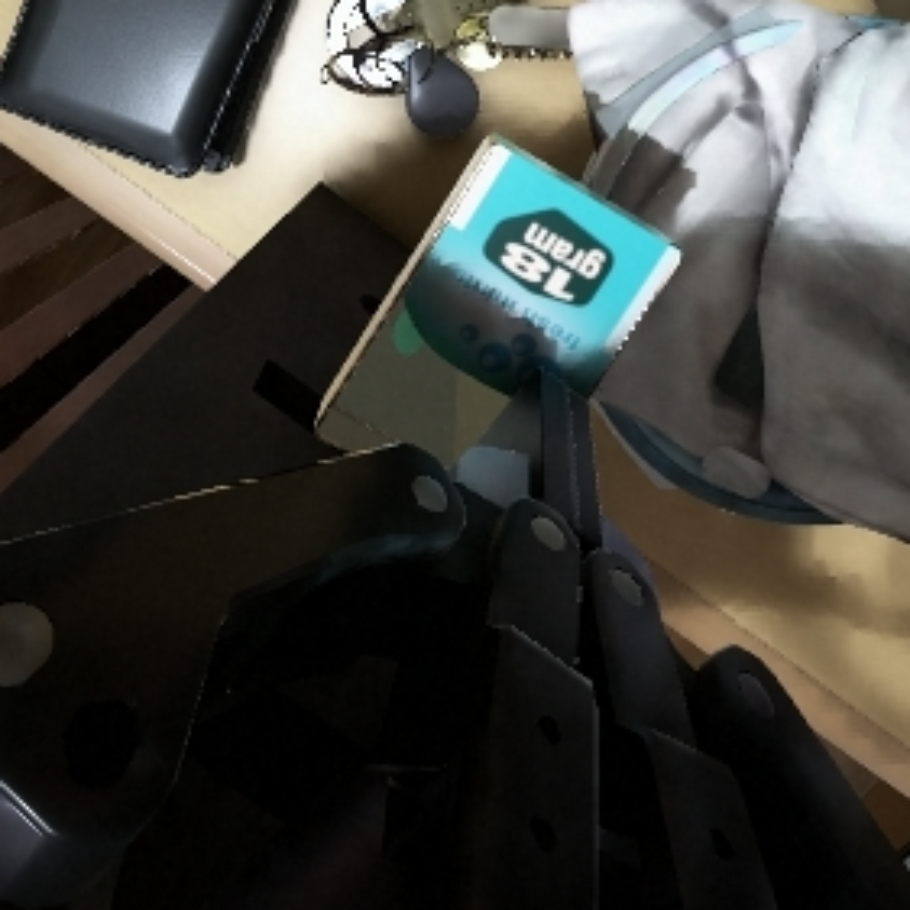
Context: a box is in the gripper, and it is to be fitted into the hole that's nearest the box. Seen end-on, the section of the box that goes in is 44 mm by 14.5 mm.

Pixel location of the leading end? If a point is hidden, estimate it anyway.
[405, 467]
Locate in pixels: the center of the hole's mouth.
[338, 430]
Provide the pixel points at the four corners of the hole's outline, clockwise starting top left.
[268, 357], [419, 467], [414, 508], [249, 388]
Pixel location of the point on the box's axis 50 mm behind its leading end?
[531, 265]
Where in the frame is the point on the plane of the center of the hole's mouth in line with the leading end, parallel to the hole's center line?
[375, 504]
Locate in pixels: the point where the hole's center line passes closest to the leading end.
[366, 396]
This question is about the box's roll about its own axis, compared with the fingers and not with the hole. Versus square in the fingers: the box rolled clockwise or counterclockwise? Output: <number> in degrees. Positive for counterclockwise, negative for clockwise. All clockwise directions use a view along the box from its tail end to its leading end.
-1.0
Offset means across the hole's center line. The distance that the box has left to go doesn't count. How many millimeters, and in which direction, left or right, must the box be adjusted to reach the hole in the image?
16.1 mm, left
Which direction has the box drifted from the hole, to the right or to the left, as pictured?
It has drifted to the right.
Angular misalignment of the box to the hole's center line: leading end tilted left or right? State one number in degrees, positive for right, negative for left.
7.3
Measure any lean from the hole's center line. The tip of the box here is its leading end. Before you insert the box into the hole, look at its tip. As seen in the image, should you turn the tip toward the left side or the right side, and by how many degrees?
The left side, 7.3 degrees
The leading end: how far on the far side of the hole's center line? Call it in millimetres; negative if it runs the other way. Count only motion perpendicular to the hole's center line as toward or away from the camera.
-11.3
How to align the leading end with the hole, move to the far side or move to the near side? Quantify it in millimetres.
far side, 11.3 mm
